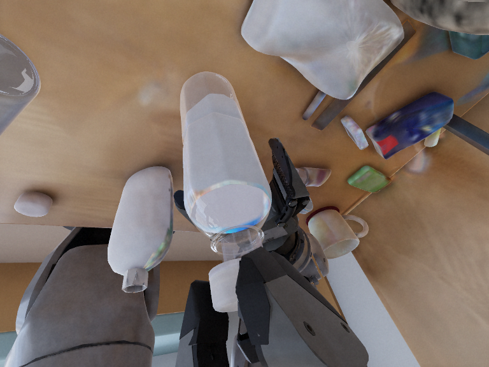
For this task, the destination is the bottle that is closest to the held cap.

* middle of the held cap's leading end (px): (236, 268)
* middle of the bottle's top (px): (244, 262)
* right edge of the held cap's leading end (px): (263, 262)
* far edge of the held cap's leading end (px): (238, 276)
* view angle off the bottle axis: 67.8°
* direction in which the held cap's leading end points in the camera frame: [-0.21, -0.76, 0.61]
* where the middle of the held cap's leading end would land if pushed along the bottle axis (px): (235, 261)
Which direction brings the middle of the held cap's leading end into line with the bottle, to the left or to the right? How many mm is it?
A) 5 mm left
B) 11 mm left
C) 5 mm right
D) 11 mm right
C
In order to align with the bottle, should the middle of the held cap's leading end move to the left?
no
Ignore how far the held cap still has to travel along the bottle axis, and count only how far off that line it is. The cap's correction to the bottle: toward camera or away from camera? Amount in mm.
Away from camera, 4 mm.
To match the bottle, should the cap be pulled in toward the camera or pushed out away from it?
Pushed out
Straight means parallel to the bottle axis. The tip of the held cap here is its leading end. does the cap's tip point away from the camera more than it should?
no
